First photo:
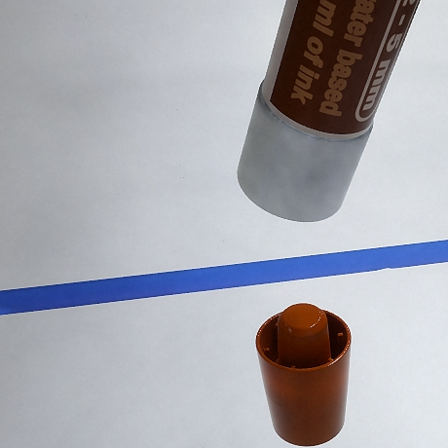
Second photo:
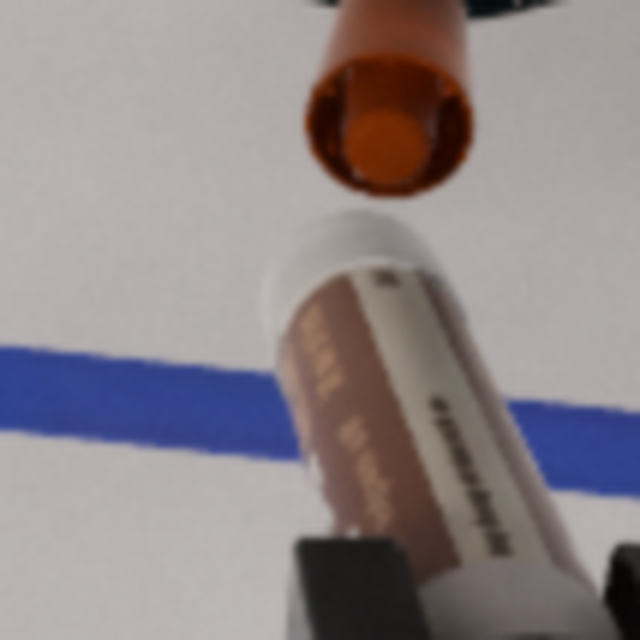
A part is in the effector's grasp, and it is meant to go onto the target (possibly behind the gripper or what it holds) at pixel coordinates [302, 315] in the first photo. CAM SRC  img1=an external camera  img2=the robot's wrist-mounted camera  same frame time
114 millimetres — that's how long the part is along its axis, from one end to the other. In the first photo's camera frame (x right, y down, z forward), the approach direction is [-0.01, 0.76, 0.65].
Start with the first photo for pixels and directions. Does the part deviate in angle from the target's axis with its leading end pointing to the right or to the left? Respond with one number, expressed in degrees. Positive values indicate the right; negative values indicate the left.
-17.5

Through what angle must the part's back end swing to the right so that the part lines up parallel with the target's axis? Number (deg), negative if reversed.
-17.5

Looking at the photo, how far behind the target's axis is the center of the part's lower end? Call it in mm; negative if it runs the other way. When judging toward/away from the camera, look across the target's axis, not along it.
2

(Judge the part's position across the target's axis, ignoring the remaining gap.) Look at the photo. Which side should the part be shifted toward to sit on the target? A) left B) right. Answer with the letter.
B

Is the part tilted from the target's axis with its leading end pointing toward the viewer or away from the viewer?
away
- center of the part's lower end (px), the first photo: [290, 185]
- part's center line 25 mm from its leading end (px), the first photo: [335, 52]
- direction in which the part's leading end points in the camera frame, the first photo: [-0.32, 0.66, 0.68]
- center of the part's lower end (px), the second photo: [353, 299]
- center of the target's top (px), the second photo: [386, 154]
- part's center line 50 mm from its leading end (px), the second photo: [429, 498]
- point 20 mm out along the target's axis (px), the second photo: [376, 259]
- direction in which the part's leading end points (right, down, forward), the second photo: [-0.06, -0.36, 0.93]
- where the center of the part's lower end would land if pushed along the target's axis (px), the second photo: [369, 156]
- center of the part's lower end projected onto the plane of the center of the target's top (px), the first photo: [298, 309]

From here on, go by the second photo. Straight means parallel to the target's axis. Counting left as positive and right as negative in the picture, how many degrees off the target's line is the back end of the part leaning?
-8.8°

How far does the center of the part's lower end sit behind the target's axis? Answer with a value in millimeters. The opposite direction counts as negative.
0
